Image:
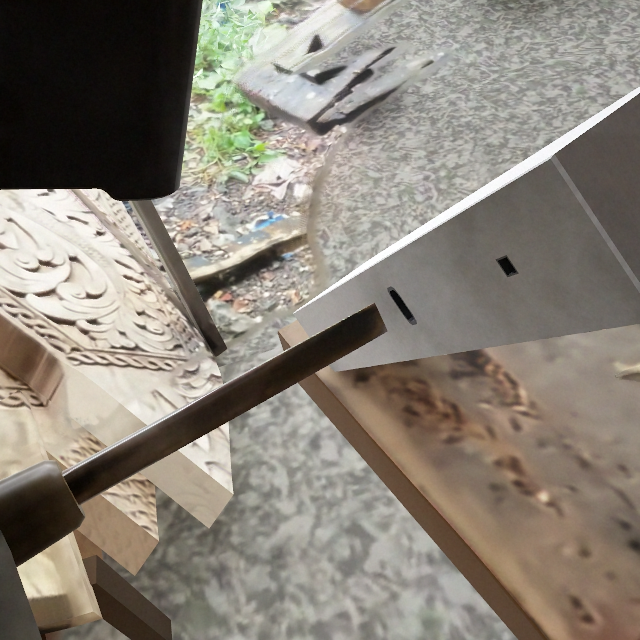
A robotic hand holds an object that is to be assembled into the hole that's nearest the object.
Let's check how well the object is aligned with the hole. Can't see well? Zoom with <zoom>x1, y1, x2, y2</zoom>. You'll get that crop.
<zoom>260, 220, 460, 420</zoom>
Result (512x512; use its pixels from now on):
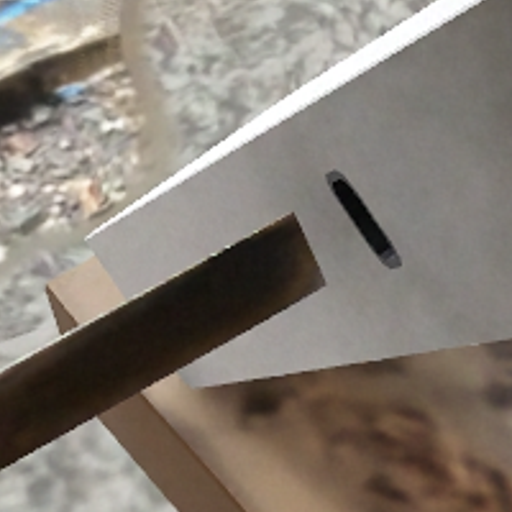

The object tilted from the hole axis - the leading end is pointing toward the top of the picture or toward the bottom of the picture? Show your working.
Leading end at (309, 248)
30 mm back along its center line: (76, 377)
If it were straight, that would be at (89, 409)
The difference has a component of 33.6 px toward the top of the picture
At about 9.73 px/mm, that's 33.6 / 9.73 = 3.5 mm
Its back end leans asin(3.5 / 30) = 7° that way, so its leading end points toward the bottom of the picture
Answer: Down

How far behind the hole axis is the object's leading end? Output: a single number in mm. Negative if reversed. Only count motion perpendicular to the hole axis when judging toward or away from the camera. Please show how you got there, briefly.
Leading end at (309, 248), hole at (363, 219)
Gap along the axis ≈ 7.5 mm
Pushed straight in, it lands at (361, 210)
Its miss has a component of 4.2 px toward the viewer
Scale that way ≈ 3.42 px/mm
Offset = 4.2 / 3.42 = 1.2 mm
Answer: -1.2

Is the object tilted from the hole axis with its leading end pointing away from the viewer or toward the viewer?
Away

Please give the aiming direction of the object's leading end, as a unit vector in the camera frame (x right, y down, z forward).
[0.83, -0.44, 0.35]
